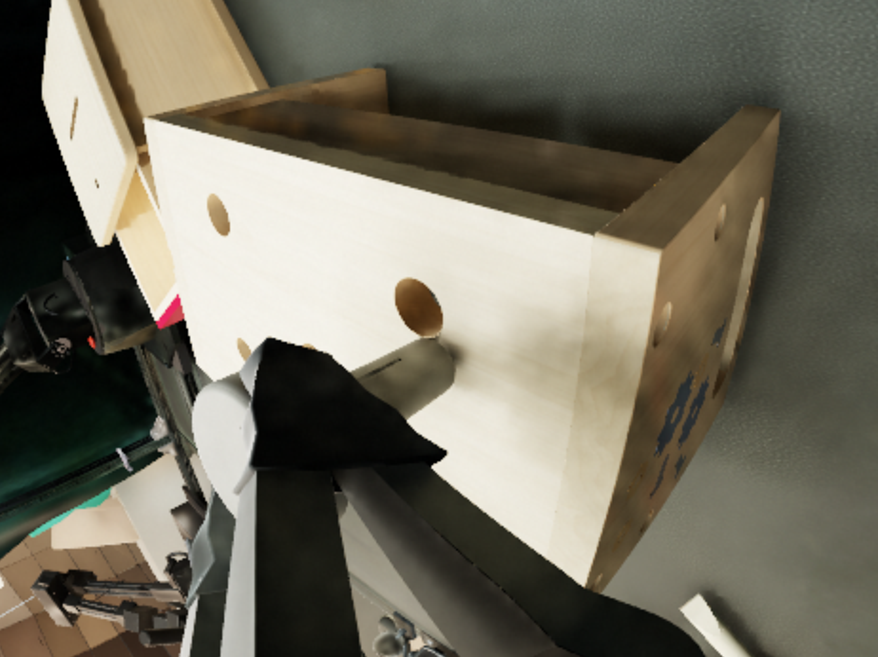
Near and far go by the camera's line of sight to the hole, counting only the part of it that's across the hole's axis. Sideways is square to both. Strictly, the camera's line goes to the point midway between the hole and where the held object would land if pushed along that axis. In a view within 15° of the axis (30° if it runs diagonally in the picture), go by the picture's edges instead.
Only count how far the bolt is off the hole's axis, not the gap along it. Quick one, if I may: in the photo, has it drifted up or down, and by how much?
Down, 13.2 mm
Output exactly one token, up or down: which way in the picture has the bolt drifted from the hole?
down
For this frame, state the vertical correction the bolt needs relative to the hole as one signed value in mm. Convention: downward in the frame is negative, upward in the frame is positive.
+13.2 mm
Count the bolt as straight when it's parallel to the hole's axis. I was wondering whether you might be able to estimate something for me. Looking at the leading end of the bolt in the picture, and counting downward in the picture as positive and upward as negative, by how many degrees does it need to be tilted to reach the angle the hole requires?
-3°
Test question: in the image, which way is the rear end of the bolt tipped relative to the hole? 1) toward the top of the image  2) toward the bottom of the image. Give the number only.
1
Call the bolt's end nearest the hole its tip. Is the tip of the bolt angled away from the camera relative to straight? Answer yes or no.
yes
